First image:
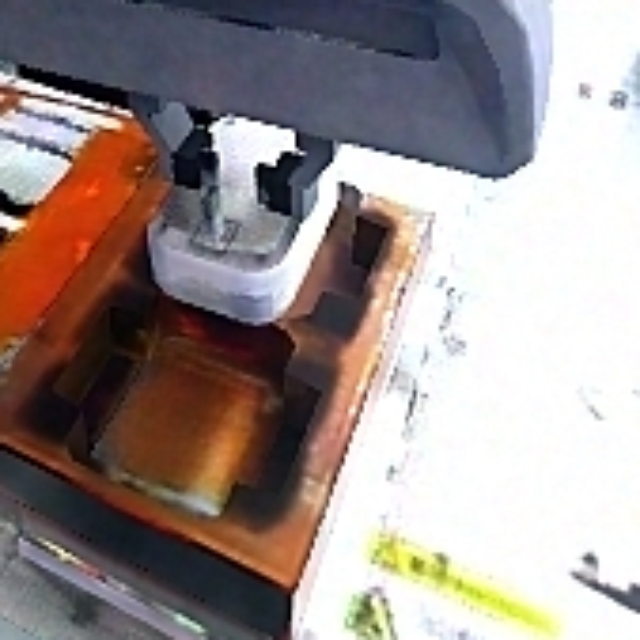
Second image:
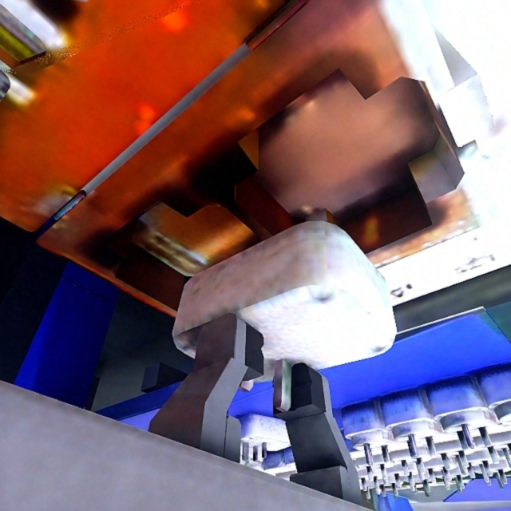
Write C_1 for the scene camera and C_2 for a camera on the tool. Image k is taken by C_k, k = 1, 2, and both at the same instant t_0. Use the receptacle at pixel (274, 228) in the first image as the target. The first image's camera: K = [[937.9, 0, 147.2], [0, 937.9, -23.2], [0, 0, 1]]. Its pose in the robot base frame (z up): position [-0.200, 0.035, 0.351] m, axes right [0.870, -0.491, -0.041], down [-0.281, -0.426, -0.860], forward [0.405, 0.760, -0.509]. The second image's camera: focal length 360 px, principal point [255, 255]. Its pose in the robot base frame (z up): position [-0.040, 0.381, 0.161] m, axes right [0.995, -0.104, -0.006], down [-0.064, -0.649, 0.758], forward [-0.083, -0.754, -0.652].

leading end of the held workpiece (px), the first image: [248, 239]
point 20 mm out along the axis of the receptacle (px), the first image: [275, 195]
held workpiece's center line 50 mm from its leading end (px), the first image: [241, 145]
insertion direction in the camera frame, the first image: [0.04, 0.86, 0.51]
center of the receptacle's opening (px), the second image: [346, 188]
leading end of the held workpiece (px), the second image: [280, 282]
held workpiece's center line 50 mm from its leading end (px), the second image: [276, 400]
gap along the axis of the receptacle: 31.4 mm
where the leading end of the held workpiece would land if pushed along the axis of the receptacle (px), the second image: [278, 231]
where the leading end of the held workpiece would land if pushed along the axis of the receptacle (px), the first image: [247, 293]

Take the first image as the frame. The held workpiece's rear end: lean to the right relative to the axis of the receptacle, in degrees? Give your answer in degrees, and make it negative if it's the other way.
-4

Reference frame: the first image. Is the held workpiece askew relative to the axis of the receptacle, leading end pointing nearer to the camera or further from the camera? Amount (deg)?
further, 2 deg

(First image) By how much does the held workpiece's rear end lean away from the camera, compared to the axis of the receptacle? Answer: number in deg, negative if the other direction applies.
-2

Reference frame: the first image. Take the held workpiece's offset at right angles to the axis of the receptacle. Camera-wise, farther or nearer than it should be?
Nearer

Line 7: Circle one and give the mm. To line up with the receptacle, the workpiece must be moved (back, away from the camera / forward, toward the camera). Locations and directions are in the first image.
Back, away from the camera, 37.3 mm
